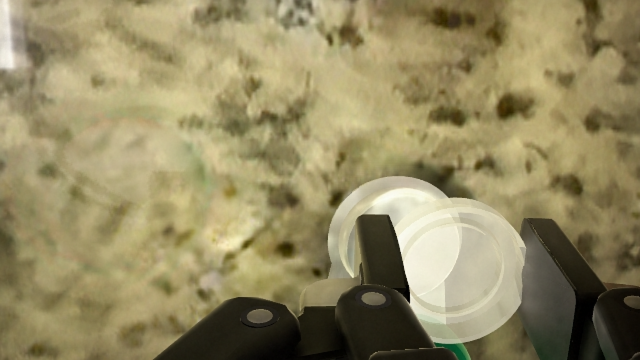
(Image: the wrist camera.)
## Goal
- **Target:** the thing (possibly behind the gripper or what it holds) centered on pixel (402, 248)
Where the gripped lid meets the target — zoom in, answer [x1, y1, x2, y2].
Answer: [270, 20, 610, 360]
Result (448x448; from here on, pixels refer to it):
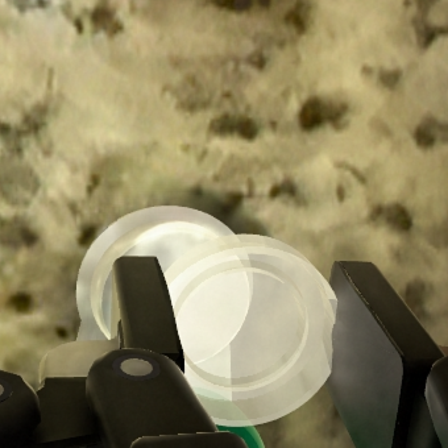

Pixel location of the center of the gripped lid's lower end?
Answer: (236, 320)

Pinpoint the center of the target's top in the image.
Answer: (174, 300)

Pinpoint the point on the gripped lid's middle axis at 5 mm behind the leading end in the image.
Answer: (242, 333)

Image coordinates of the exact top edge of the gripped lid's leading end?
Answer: (242, 232)

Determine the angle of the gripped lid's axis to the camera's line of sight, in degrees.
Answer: 27.6 degrees

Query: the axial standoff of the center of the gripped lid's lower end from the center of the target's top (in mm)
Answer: 6 mm

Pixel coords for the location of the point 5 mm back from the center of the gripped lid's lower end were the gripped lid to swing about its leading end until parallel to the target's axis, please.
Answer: (245, 329)

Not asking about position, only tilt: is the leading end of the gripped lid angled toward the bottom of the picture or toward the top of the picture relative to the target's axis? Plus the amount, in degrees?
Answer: up, 8.8 degrees

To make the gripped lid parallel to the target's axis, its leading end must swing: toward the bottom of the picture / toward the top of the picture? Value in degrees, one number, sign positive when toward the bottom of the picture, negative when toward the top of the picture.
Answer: 8.8

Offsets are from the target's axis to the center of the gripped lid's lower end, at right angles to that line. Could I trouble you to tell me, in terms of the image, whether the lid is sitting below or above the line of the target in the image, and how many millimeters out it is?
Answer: Below, 2 mm

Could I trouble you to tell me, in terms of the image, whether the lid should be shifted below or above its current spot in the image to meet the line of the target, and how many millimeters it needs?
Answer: Above, 2 mm

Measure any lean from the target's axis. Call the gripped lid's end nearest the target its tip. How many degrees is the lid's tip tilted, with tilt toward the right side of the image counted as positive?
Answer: 5.4°
